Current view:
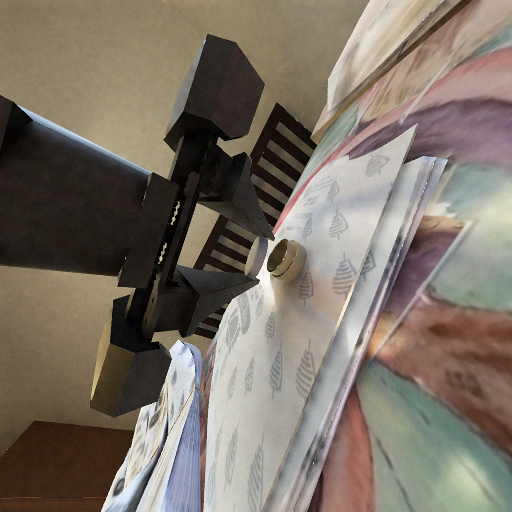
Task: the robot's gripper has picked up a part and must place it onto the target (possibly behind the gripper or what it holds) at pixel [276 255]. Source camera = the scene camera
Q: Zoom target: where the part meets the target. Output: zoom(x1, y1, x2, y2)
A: zoom(200, 210, 300, 310)
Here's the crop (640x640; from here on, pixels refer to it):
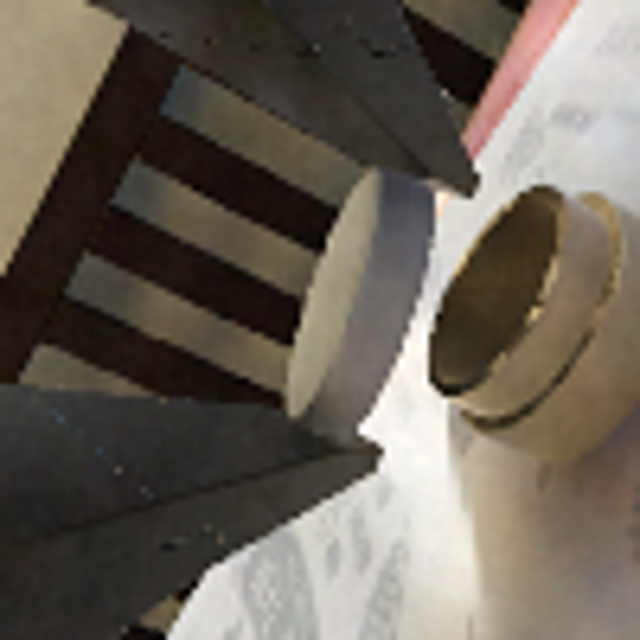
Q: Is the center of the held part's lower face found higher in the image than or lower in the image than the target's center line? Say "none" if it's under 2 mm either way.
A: Lower
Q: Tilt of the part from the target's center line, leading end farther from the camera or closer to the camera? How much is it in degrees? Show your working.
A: If it were straight, the part would be seen about 72° from end-on
It's seen about 78° from end-on
Its rear end leans 78 - 72 = 6° farther from the camera, so its leading end points closer to the camera
Final answer: Closer, 6 deg
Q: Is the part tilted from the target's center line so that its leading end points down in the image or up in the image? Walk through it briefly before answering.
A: Leading end at [383, 310]
10 mm back along its center line: [319, 288]
If it were straight, that would be at [324, 280]
The difference has a component of 10.0 px down in the image
At about 6.93 px/mm, that's 10.0 / 6.93 = 1.4 mm
Its rear end leans asin(1.4 / 10) = 8° that way, so its leading end points up in the image
Final answer: Up
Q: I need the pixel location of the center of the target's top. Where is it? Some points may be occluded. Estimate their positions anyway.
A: [491, 289]
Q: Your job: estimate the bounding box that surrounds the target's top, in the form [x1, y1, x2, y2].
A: [426, 183, 567, 398]
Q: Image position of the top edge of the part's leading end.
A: [428, 183]
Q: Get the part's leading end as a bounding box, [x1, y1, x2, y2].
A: [335, 183, 437, 440]
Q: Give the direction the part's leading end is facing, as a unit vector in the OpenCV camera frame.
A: [0.93, 0.32, 0.18]
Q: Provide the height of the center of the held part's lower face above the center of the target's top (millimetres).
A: 10.5 mm
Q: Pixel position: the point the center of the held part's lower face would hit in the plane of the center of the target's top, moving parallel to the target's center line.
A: [442, 340]
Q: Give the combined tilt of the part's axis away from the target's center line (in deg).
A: 10 deg
